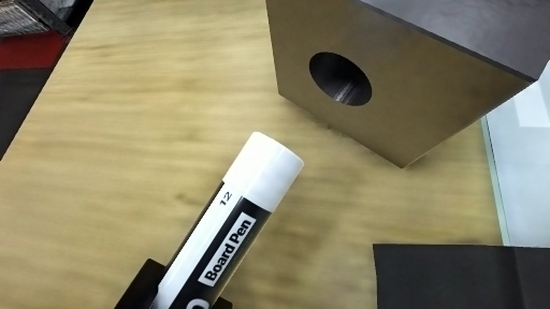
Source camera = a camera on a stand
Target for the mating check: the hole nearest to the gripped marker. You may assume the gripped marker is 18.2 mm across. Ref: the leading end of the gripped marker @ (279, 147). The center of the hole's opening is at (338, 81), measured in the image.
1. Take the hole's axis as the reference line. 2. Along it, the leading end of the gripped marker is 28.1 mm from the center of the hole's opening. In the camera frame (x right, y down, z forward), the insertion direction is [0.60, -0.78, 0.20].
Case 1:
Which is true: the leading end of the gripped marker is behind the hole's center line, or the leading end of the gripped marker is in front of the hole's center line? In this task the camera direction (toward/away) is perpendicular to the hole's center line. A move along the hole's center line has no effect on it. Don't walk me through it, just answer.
Behind

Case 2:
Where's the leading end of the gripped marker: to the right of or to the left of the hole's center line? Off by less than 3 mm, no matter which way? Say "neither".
neither

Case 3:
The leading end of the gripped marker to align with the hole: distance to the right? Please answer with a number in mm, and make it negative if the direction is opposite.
2

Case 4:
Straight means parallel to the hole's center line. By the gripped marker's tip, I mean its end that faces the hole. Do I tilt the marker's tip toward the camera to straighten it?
No.

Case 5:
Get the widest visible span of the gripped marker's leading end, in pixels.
61

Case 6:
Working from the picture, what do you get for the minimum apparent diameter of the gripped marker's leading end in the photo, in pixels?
8

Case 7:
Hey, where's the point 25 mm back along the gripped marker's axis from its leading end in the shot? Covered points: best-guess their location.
(233, 217)

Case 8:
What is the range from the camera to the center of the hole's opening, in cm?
8.7 cm

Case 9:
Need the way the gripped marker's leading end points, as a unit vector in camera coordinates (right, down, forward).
[0.54, -0.84, 0.09]

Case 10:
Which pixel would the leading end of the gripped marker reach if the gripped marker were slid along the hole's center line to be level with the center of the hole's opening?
(330, 80)
